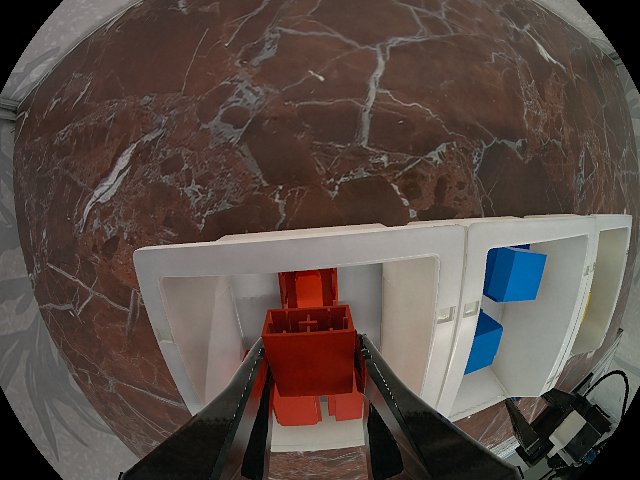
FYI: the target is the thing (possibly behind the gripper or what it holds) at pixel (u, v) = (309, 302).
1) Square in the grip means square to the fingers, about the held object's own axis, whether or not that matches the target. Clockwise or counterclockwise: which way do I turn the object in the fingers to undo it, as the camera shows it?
clockwise
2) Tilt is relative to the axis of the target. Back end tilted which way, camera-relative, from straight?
Away from the camera.
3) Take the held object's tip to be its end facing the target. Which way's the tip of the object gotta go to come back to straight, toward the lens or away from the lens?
Away
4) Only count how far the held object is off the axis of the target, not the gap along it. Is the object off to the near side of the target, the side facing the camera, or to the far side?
far
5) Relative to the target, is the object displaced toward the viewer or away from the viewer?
Away from the viewer
